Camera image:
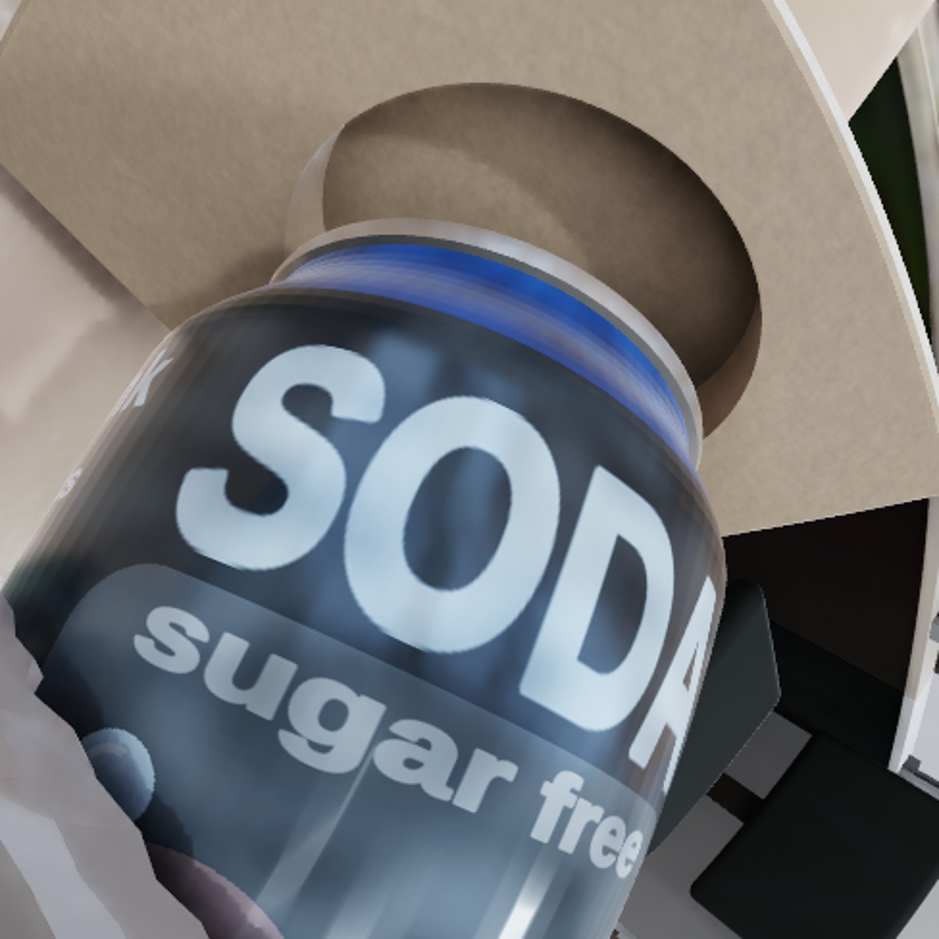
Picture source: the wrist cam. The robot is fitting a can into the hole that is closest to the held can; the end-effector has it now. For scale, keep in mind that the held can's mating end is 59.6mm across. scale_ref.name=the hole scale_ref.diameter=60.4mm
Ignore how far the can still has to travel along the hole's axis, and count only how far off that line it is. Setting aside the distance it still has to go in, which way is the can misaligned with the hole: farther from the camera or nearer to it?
Farther
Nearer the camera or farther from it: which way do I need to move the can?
Nearer the camera.
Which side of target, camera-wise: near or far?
Far.
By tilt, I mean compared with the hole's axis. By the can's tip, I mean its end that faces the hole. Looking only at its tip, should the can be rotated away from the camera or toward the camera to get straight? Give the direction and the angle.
Away from the camera, 8°
